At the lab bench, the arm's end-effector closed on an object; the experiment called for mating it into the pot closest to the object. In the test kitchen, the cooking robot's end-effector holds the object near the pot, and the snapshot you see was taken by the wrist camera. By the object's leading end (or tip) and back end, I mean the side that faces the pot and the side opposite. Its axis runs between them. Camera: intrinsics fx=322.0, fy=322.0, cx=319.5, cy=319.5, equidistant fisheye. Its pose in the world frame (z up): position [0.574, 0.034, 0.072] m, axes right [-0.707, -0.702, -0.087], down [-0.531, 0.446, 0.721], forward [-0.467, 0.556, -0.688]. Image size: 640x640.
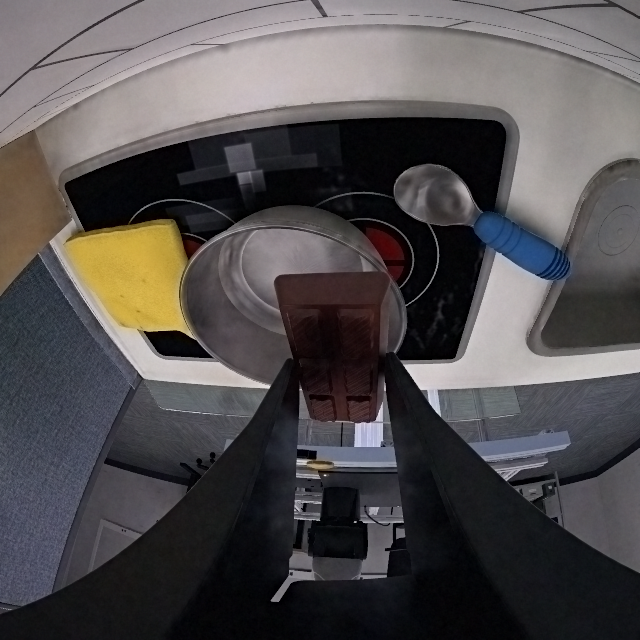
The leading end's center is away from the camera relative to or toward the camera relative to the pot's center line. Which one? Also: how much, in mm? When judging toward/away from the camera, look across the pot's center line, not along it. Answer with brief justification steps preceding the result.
Leading end at (339, 350), pot at (289, 328)
Gap along the axis ≈ 34.4 mm
Pushed straight in, it lands at (342, 288)
Its miss has a component of 46.7 px toward the camera
Scale that way ≈ 1.5 px/mm
Offset = 46.7 / 1.5 = 31.1 mm
Answer: toward, 31.1 mm

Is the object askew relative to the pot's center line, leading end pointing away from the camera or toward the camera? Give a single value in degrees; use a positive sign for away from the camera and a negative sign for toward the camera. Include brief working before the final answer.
Leading end at (339, 350)
10 mm back along its center line: (337, 372)
If it were straight, that would be at (337, 373)
The difference has a component of 0.3 px toward the camera
At about 1.66 px/mm, that's 0.3 / 1.66 = 0.2 mm
Its back end leans asin(0.2 / 10) = 1° that way, so its leading end points away from the camera
Answer: 1

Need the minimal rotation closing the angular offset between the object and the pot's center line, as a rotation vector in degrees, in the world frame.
[-1, -1, 0]

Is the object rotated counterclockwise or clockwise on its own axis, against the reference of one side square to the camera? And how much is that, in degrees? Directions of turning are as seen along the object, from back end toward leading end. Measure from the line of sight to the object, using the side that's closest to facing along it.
counterclockwise, 7 degrees

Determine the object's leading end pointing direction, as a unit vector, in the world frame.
[-0.02, 0.01, -1.00]

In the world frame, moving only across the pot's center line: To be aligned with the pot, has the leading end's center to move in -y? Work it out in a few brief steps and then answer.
Move right ≈ -22.4 mm, along [-0.79, -0.62, 0.00]
Move away from the camera ≈ 31.1 mm, along [-0.62, 0.79, 0.00]
y: -22.4 × -0.62 + 31.1 × 0.79 = 38.5 mm
Answer: no
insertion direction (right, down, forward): [0.09, -0.72, 0.69]
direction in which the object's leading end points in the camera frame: [0.09, -0.71, 0.70]
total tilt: 1 degree
